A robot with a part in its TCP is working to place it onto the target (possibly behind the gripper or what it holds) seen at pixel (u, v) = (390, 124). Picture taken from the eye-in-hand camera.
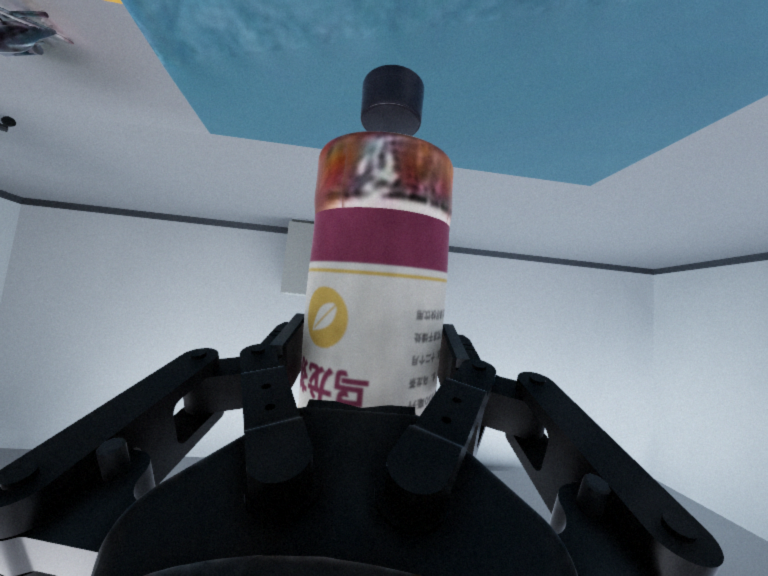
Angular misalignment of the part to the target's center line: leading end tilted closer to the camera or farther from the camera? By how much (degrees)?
closer, 6°

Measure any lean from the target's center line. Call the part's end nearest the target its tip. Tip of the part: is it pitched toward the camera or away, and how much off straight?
Toward, 6°

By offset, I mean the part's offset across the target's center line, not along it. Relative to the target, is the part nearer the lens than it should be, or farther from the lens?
Nearer

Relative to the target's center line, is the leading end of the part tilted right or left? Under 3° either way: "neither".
neither
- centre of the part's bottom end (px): (386, 159)
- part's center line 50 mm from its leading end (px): (377, 264)
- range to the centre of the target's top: 17.0 cm
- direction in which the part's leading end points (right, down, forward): [0.08, -1.00, -0.01]
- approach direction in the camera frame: [0.09, -0.99, 0.09]
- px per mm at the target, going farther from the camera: 1.3
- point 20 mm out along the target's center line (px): (386, 162)
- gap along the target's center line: 20.7 mm
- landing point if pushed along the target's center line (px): (390, 119)
